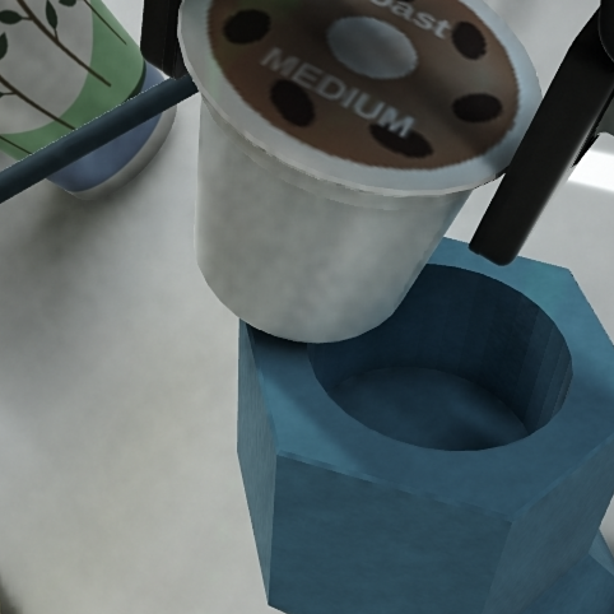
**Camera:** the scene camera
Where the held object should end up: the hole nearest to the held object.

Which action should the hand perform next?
Swing the held object's rear end 10° left and 9° to the far side, pivoting on its leading end. Shift the held object 25.3 mm right and 11.5 mm to the near side. Then push it straight in.
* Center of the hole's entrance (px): [440, 348]
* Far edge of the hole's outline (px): [445, 265]
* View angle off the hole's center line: 47°
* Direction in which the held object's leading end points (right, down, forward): [-0.27, 0.55, 0.79]
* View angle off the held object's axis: 42°
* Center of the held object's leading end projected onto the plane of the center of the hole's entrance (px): [300, 284]
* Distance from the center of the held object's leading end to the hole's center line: 27.8 mm
